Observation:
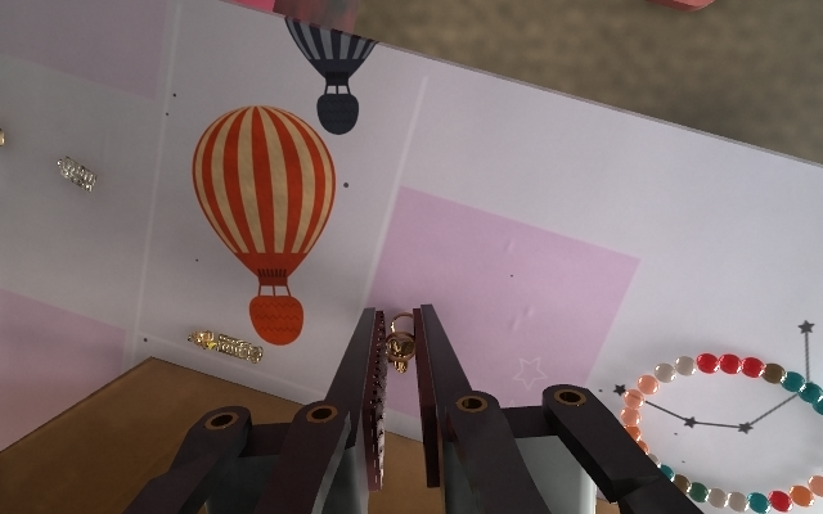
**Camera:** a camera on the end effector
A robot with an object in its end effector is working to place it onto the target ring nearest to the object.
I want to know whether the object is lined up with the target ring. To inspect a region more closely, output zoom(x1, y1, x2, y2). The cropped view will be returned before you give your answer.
zoom(360, 280, 490, 410)
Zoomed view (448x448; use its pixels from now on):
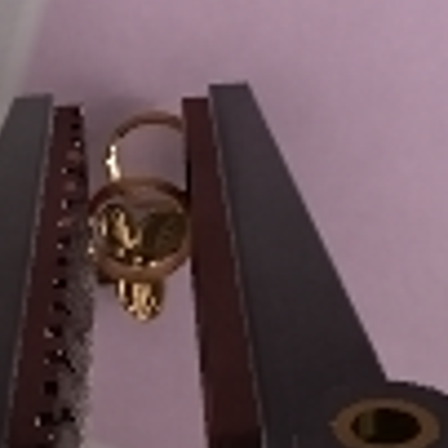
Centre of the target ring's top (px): (158, 167)
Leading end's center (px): (136, 225)
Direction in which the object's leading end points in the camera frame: [-0.03, -0.28, 0.96]
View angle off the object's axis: 28°
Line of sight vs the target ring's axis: 24°
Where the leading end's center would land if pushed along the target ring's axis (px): (156, 168)
